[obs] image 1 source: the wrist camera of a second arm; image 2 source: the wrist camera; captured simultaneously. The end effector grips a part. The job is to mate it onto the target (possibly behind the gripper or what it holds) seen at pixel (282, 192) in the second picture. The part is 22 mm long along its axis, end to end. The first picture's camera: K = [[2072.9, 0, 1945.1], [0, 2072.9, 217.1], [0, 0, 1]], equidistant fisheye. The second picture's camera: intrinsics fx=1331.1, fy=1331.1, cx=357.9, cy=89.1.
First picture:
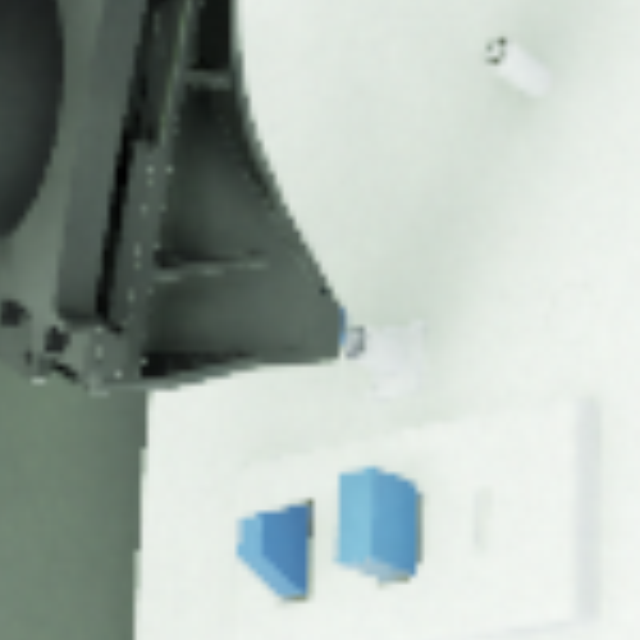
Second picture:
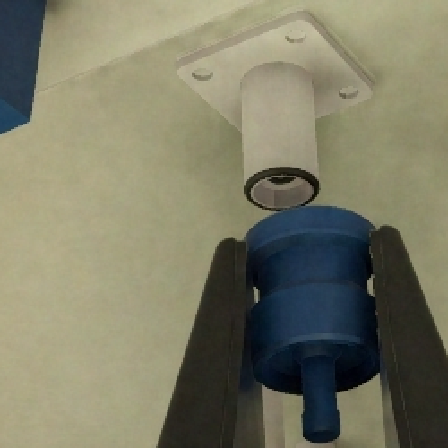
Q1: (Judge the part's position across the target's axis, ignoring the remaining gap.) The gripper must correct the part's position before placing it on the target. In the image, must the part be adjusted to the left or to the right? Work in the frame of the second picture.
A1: To the left

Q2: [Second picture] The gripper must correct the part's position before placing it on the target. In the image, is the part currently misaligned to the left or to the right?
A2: To the right

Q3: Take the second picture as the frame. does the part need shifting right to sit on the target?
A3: no
